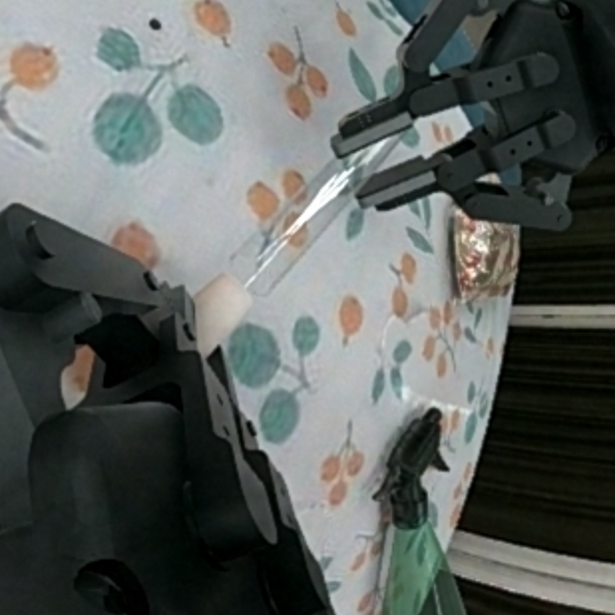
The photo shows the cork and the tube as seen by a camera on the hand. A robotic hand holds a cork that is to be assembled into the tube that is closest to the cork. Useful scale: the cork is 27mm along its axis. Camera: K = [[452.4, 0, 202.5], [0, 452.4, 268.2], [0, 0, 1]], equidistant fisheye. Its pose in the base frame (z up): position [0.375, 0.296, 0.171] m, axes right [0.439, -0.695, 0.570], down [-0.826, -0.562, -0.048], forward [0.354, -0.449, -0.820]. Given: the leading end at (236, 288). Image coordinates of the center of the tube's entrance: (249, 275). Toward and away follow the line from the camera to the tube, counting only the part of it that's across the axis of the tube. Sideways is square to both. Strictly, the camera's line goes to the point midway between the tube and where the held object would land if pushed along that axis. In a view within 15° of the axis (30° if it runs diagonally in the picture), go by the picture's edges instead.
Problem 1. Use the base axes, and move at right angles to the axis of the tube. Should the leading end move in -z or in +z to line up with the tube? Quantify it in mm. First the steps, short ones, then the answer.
Move right ≈ -0.2 mm, along [-0.29, -0.85, 0.44]
Move away from the camera ≈ -3.2 mm, along [-0.14, -0.42, -0.90]
z: -0.2 × 0.44 + -3.2 × -0.9 = 2.8 mm
=> +z, 2.8 mm
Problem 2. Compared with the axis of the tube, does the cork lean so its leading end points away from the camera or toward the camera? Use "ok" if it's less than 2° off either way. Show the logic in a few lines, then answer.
If it were straight, the cork would be seen about 60° from end-on
It's seen about 72° from end-on
Its rear end leans 72 - 60 = 12° away from the camera, so its leading end points toward the camera
=> toward
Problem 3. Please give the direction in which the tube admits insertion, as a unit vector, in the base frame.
[0.95, -0.32, 0.00]
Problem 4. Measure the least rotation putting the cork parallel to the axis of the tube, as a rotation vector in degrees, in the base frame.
[4, 11, -4]
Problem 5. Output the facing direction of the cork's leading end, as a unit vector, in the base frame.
[0.95, -0.24, 0.20]
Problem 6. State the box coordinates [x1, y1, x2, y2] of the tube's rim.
[230, 255, 269, 293]
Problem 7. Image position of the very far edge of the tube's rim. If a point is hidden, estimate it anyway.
(240, 284)
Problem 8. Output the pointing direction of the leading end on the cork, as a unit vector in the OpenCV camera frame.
[0.70, -0.66, 0.28]
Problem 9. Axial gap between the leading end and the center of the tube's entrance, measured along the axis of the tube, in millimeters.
5.8 mm
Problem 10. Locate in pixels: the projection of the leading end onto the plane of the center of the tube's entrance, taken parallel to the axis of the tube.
(246, 278)
